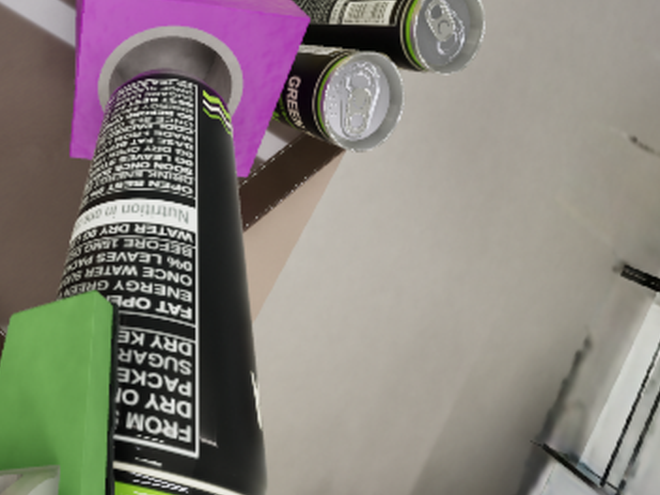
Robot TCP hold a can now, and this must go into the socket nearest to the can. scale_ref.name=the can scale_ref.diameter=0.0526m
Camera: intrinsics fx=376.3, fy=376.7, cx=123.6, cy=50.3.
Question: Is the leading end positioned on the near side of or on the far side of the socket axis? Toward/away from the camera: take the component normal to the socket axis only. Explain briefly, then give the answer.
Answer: Leading end at (167, 105), socket at (169, 91)
Gap along the axis ≈ 5.8 mm
Pushed straight in, it lands at (166, 97)
Its miss has a component of 5.6 px to the far side
Scale that way ≈ 1.82 px/mm
Offset = 5.6 / 1.82 = 3.1 mm
=> Far side

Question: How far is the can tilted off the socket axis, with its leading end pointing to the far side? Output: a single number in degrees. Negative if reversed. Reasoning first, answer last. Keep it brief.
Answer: Leading end at (167, 105)
50 mm back along its center line: (159, 210)
If it were straight, that would be at (180, 197)
The difference has a component of 13.5 px to the far side
At about 2.1 px/mm, that's 13.5 / 2.1 = 6.4 mm
Its rear end leans asin(6.4 / 50) = 7° that way, so its leading end points to the near side
=> -7

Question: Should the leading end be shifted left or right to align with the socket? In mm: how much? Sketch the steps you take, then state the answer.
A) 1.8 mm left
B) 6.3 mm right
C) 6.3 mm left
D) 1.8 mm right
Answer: Leading end at (167, 105), socket at (169, 91)
Gap along the axis ≈ 5.8 mm
Pushed straight in, it lands at (166, 97)
Its miss has a component of 3.9 px left
Scale that way ≈ 2.22 px/mm
Offset = 3.9 / 2.22 = 1.8 mm
=> D

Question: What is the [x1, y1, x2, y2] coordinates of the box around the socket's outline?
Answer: [108, 36, 232, 138]

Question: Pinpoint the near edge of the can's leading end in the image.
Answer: (161, 66)

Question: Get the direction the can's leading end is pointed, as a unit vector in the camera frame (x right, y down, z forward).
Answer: [0.15, -0.60, 0.79]

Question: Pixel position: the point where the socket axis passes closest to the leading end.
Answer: (171, 99)

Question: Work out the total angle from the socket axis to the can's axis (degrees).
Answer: 12°
